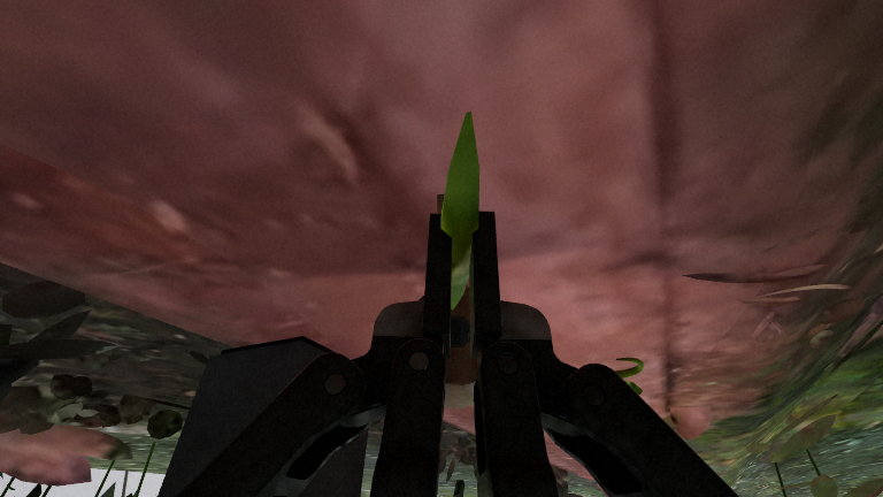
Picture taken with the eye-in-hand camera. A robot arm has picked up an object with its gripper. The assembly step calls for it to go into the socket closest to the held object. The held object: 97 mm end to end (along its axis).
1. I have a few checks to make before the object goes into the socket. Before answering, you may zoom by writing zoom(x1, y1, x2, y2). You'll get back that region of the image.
zoom(380, 240, 510, 370)
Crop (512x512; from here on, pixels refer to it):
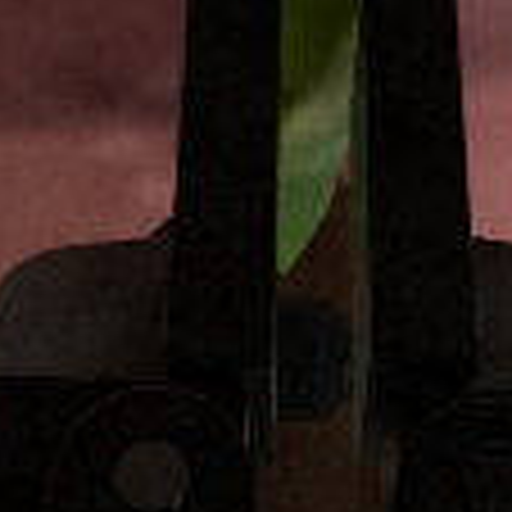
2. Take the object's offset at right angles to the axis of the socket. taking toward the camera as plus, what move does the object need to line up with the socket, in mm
+8.1 mm
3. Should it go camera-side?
Yes.
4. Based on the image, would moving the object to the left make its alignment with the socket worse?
Yes
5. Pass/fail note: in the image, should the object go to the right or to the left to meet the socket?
To the right
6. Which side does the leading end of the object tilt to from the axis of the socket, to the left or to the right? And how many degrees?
Left, 1 deg
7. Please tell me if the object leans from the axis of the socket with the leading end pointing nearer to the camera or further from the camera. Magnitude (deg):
Further, 2 deg
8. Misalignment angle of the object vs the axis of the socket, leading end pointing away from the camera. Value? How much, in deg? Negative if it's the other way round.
2
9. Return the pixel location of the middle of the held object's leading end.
(283, 269)
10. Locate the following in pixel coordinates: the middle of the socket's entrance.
(295, 357)
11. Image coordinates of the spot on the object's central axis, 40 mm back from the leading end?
(298, 72)
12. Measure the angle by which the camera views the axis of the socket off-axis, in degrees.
22 deg
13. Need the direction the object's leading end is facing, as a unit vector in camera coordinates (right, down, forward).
[-0.01, 0.54, 0.84]
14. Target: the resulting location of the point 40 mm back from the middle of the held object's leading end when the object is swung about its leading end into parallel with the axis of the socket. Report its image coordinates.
(290, 61)
